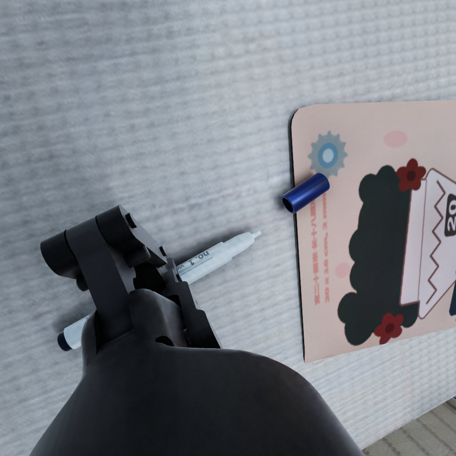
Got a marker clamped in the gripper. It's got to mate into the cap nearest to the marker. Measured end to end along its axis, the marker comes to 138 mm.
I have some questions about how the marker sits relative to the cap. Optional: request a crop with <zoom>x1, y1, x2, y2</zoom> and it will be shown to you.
<zoom>220, 170, 320, 270</zoom>
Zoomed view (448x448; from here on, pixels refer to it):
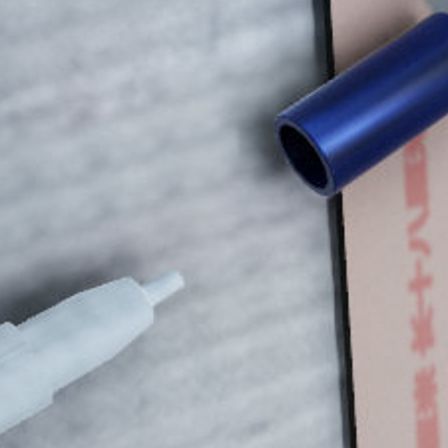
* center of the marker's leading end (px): [179, 277]
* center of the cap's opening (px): [303, 156]
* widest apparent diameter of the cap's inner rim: 76 px
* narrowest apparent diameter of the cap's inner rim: 27 px
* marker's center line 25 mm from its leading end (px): [37, 357]
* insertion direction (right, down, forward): [0.82, -0.55, 0.15]
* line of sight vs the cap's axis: 70°
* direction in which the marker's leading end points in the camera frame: [0.86, -0.47, 0.21]
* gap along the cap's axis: 26 mm
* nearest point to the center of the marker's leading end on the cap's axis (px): [165, 250]
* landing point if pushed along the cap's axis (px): [315, 184]
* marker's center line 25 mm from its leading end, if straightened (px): [43, 370]
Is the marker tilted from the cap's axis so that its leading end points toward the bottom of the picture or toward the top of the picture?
down
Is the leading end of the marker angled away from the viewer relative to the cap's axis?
yes
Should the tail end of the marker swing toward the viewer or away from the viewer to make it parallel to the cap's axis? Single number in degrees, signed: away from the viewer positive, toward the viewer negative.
4
